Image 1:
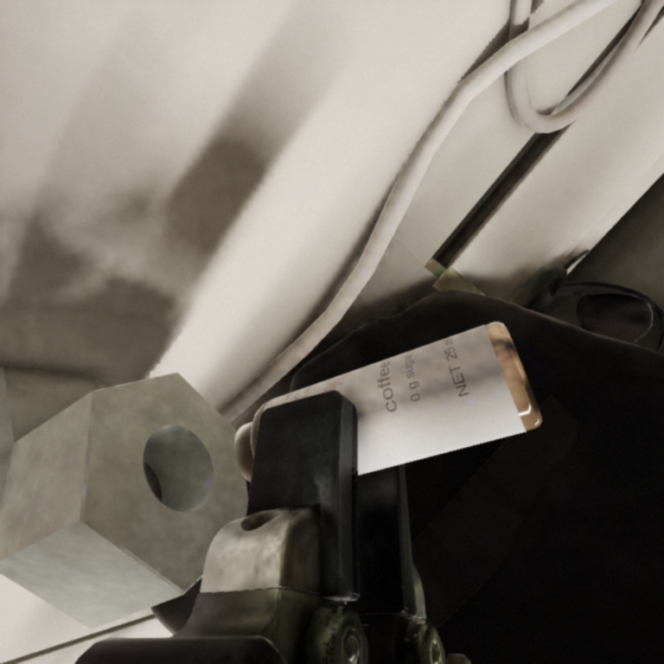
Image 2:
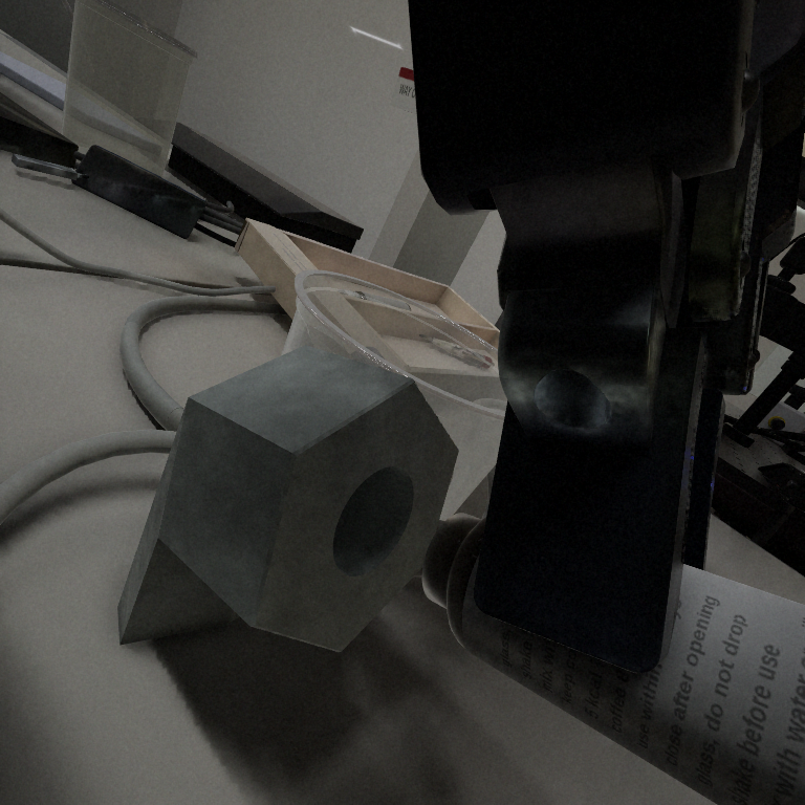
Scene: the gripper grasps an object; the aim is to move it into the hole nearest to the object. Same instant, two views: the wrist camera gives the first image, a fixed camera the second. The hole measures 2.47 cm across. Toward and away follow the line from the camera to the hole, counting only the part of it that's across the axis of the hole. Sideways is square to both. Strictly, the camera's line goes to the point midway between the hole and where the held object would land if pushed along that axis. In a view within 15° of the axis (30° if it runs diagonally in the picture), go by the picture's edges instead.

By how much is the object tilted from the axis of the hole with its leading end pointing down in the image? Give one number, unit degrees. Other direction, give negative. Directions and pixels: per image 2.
4
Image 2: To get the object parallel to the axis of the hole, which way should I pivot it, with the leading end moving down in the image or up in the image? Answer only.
up
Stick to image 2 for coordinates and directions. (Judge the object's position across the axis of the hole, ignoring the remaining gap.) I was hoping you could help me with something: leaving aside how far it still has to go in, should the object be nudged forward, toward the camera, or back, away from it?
back
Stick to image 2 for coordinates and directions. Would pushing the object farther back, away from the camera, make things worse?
No
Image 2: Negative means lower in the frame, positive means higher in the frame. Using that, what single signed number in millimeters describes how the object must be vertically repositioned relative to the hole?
-1.1 mm
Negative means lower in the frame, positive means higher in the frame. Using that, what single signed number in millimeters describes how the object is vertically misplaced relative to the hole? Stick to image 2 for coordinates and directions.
+1.1 mm
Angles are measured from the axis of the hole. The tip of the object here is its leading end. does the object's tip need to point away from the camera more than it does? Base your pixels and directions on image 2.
no
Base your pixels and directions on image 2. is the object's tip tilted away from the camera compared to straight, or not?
yes
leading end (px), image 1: (253, 453)
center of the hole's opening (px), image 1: (181, 466)
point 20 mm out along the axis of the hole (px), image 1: (234, 438)
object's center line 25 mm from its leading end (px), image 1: (336, 428)
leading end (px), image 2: (451, 557)
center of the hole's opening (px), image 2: (376, 521)
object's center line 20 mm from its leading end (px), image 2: (559, 607)
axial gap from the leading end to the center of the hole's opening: 21.3 mm
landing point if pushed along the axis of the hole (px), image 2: (364, 508)
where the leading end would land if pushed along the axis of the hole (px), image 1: (196, 481)
